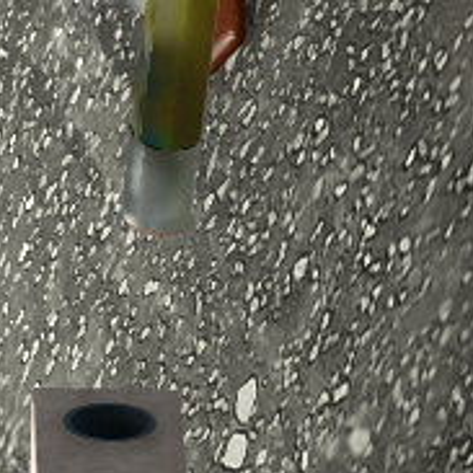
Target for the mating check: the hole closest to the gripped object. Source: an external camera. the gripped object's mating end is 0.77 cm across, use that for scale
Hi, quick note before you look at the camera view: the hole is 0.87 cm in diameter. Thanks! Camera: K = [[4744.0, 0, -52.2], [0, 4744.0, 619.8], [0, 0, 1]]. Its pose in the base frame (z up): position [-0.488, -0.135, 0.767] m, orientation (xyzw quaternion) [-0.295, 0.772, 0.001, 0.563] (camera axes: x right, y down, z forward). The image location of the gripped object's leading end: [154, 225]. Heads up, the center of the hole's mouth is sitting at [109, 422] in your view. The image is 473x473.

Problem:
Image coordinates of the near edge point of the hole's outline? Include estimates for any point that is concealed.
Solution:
[109, 439]
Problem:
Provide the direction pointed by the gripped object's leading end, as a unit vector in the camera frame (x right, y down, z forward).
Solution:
[-0.08, 0.79, 0.60]
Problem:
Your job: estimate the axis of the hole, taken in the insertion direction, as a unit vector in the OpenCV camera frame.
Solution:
[-0.01, 0.89, 0.46]
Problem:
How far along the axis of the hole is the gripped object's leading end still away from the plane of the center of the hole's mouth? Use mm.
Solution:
23 mm
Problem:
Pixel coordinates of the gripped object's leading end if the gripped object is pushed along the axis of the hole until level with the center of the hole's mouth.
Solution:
[148, 417]
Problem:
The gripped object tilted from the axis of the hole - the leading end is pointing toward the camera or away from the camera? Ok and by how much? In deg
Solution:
10° away
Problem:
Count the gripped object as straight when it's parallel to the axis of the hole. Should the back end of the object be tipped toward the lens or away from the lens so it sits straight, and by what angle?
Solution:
Away from the lens, 10°
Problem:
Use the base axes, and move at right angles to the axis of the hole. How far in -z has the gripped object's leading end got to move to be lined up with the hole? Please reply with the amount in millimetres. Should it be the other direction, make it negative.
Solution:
-4
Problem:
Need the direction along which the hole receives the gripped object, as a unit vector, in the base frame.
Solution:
[0.00, 0.89, -0.45]
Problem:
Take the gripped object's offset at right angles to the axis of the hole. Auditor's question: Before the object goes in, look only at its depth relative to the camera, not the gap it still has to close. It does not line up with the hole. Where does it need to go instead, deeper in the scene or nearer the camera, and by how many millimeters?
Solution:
Nearer the camera, 1 mm
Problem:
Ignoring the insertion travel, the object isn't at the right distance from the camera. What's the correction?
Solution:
Bring it closer to the camera.
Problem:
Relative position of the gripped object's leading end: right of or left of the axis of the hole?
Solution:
right
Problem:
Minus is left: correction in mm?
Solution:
-4 mm
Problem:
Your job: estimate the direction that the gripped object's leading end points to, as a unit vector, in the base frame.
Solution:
[0.18, 0.89, -0.41]
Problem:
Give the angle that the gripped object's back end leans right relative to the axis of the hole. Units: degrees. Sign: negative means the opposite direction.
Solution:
4
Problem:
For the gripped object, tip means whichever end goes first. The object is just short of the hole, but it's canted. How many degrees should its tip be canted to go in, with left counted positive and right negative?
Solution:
-4°
